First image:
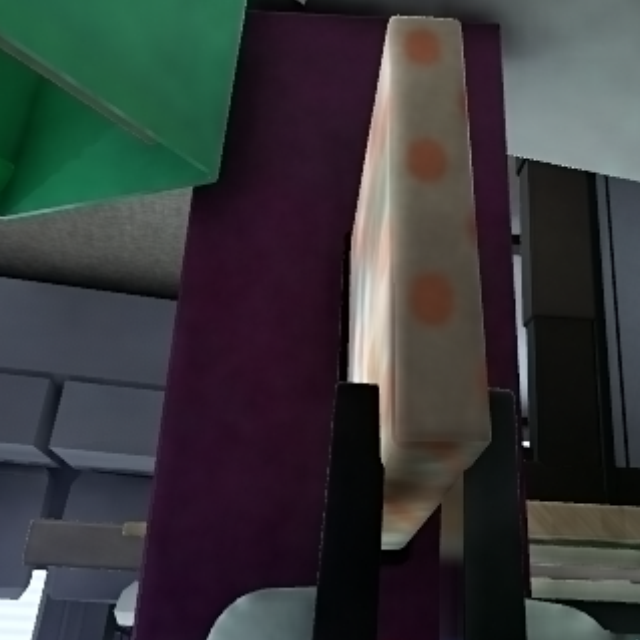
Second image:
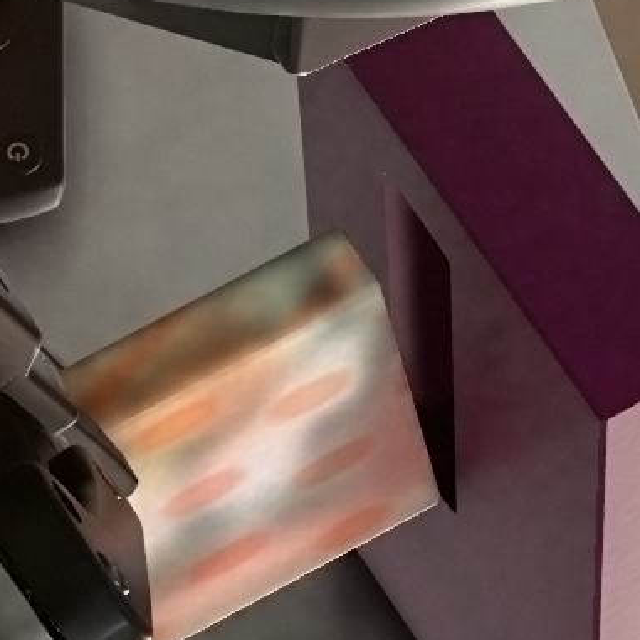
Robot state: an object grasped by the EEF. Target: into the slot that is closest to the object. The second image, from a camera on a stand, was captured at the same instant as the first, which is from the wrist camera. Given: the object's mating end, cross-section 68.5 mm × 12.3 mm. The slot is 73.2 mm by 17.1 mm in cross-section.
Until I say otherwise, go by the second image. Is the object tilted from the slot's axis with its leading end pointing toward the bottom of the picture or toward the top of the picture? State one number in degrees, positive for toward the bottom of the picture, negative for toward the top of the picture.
-1
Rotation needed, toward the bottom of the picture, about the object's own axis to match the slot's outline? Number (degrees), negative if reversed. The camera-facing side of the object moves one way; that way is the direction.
1
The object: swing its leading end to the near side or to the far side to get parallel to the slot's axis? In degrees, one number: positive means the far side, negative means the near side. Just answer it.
7
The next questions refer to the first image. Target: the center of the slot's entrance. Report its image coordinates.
[375, 383]
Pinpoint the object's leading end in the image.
[375, 379]
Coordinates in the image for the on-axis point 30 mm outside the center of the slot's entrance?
[381, 351]
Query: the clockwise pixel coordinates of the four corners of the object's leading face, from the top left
[350, 239], [400, 241], [405, 550], [344, 550]
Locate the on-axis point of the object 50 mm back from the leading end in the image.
[396, 280]
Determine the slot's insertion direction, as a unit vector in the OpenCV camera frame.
[-0.07, 0.43, 0.90]
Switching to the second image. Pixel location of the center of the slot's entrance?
[421, 350]
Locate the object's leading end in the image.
[394, 367]
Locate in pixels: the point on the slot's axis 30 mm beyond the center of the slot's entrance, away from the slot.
[234, 450]
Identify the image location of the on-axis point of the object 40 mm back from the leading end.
[141, 509]
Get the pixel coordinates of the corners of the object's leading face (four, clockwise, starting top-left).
[338, 218], [382, 286], [444, 503], [404, 440]
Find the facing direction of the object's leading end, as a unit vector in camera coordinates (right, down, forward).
[0.85, -0.49, 0.17]
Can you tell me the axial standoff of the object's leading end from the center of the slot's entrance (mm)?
5 mm
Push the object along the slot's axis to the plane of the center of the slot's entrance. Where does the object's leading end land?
[422, 352]
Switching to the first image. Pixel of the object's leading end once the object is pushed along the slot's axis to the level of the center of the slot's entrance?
[374, 383]
